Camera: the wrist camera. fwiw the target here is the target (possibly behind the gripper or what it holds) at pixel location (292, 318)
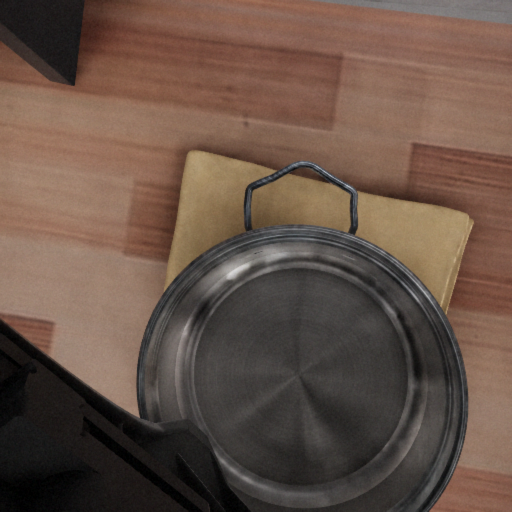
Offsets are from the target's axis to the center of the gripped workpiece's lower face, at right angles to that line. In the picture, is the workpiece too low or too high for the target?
It's too low in the picture.

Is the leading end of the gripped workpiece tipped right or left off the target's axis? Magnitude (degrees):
right, 3°

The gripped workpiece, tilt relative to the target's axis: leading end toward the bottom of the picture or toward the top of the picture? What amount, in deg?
down, 6°

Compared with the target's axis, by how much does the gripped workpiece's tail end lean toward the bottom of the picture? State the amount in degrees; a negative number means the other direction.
-6
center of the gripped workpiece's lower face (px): [298, 372]
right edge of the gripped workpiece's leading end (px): [416, 375]
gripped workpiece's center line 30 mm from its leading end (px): [296, 385]
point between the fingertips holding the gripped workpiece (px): [182, 436]
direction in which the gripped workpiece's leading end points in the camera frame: [0.10, 0.10, 0.99]
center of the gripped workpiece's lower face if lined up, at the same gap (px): [292, 320]
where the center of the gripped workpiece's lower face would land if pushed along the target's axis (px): [297, 368]
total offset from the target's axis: 19 mm
